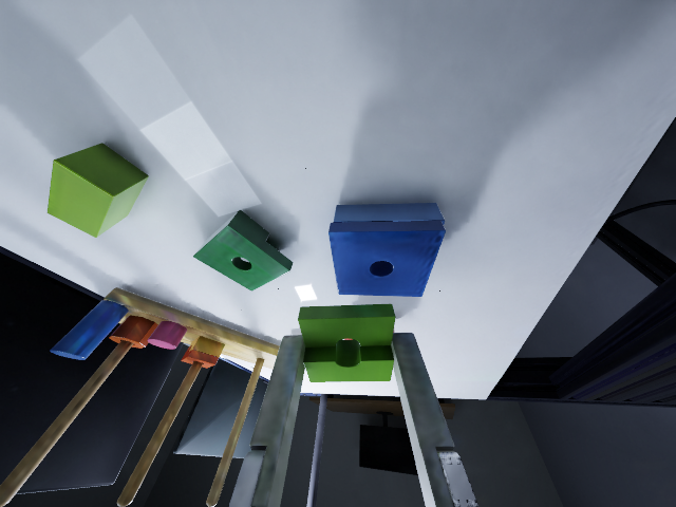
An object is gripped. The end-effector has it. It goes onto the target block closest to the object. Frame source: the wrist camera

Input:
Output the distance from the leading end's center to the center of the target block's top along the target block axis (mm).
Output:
33.9
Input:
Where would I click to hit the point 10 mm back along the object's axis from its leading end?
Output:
x=347, y=346
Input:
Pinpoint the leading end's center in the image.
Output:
x=347, y=333
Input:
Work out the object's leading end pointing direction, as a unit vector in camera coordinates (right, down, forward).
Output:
[0.01, -0.57, 0.82]
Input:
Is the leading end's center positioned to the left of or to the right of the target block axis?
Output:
left
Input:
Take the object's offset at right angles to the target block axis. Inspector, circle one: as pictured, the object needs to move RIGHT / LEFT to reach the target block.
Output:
Right
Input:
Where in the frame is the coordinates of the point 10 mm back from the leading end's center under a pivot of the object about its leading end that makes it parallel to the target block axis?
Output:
x=346, y=347
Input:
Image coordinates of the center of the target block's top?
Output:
x=381, y=269
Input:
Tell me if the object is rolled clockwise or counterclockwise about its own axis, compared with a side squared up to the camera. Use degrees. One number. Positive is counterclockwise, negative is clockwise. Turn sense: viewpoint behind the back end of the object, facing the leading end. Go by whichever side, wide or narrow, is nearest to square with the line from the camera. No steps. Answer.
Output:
1
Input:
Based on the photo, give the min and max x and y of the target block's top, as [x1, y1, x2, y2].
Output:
[327, 229, 447, 297]
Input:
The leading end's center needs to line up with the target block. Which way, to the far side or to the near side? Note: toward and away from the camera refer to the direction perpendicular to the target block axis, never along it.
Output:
near side
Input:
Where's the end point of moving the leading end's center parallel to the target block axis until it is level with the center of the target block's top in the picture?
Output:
x=349, y=293
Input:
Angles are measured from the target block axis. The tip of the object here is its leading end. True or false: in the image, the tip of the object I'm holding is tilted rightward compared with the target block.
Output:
False
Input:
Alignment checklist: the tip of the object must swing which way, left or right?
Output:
right
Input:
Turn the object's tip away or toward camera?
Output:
toward
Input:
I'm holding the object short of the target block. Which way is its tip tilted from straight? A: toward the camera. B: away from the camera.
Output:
B
